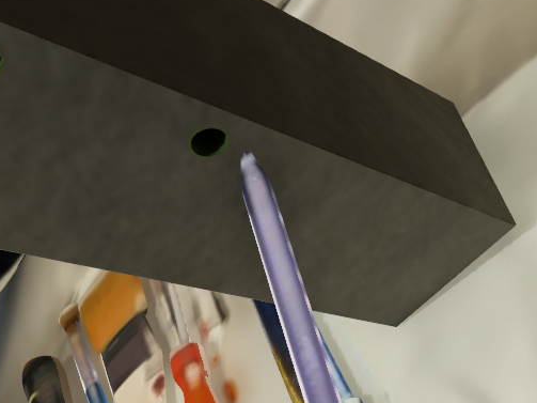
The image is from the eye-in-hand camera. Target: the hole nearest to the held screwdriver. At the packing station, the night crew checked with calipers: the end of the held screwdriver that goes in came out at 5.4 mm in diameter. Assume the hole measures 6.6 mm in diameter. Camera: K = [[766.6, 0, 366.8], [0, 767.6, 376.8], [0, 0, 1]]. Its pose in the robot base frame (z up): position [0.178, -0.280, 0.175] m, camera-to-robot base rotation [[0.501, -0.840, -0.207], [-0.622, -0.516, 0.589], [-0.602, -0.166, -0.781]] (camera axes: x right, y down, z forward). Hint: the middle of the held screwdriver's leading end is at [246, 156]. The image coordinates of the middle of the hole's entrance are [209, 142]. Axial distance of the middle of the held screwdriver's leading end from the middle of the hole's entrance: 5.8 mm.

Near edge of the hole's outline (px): [204, 129]
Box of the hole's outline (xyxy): [190, 128, 227, 156]
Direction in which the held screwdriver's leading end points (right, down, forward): [-0.30, -0.87, 0.38]
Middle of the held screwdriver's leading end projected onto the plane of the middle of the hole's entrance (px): [238, 132]
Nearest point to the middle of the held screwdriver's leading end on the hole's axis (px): [216, 166]

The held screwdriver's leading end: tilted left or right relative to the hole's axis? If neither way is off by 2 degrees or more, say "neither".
neither

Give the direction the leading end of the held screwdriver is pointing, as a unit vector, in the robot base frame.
[0.50, 0.86, 0.03]

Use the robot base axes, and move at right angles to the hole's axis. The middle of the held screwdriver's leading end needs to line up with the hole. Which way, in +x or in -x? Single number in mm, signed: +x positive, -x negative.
-4

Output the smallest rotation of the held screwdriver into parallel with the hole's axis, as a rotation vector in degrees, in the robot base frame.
[-1, 1, 2]

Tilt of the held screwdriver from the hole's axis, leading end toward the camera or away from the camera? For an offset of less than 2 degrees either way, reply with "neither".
Toward

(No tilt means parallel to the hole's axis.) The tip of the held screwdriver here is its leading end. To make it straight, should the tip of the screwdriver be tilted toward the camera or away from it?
The tip should be tilted 2.5° away from the camera.
